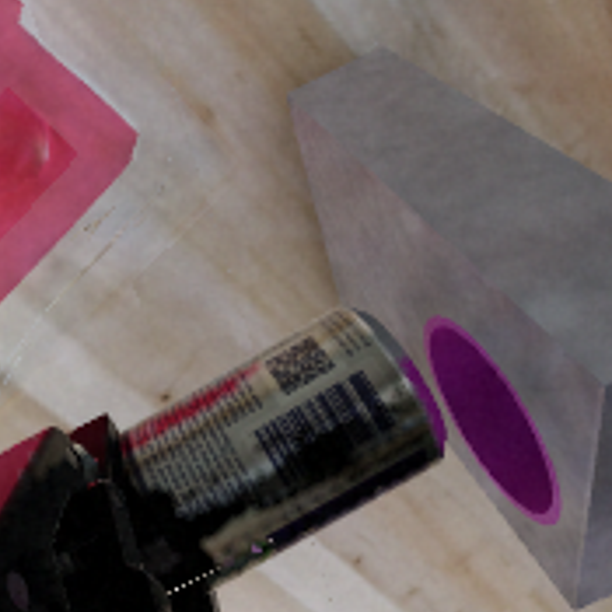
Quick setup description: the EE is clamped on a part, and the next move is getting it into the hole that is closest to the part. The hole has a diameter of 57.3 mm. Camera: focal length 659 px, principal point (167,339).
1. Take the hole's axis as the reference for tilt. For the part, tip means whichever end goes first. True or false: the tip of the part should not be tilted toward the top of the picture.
True
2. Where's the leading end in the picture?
(400,375)
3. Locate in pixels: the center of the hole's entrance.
(484,417)
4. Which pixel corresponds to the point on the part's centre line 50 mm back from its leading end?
(251,460)
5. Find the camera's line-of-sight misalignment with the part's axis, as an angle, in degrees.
78°
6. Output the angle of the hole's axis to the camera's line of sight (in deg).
73°
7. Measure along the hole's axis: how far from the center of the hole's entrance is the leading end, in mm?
15 mm
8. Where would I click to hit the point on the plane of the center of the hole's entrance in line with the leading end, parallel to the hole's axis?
(448,353)
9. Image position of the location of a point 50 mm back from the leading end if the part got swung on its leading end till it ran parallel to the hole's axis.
(244,446)
